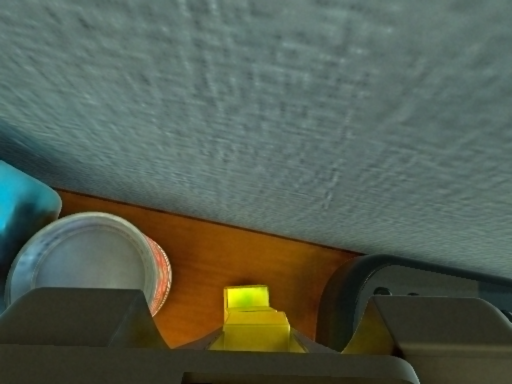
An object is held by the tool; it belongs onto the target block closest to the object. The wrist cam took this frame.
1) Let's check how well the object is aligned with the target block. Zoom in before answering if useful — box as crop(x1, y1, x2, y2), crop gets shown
crop(200, 264, 320, 384)
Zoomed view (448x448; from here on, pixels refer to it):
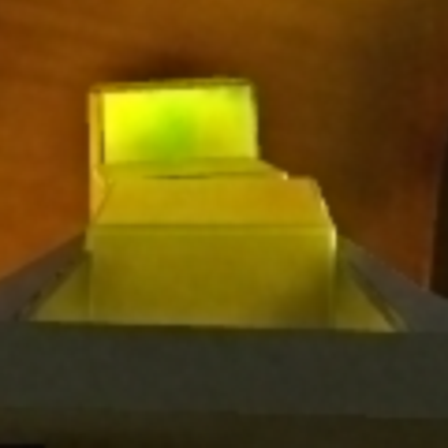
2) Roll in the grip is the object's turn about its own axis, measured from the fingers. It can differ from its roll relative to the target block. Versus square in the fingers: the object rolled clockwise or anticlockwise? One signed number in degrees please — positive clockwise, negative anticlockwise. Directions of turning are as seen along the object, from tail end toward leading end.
-1
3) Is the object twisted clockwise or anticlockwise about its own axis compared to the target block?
clockwise
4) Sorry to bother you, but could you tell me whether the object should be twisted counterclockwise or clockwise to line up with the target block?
Counterclockwise
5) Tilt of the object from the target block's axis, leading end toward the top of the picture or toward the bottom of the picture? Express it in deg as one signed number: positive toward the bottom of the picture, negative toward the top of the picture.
-5
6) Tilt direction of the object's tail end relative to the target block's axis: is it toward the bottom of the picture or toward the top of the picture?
down
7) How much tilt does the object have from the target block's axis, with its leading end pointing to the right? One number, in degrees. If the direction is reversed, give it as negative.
10
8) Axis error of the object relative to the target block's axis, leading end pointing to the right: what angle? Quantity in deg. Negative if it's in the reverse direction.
10
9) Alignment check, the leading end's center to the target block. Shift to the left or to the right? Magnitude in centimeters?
right, 0.04 cm
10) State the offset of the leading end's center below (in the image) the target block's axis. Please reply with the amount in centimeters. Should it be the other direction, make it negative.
-0.23
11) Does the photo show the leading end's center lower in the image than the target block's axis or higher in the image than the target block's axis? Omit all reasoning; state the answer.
higher
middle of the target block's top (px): [201, 283]
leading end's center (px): [214, 284]
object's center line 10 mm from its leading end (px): [213, 306]
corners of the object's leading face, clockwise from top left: [109, 176], [318, 176], [322, 397], [106, 396]
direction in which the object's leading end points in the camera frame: [0.01, 0.19, 0.98]
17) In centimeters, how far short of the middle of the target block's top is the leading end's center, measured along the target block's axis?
Unclear when looking along the axis: about 0.50 to 2.50 cm. A look from the side would settle it.
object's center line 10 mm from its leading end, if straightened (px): [226, 299]
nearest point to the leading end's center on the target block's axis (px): [217, 302]
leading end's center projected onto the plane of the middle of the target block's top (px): [198, 266]
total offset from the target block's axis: 0.23 cm
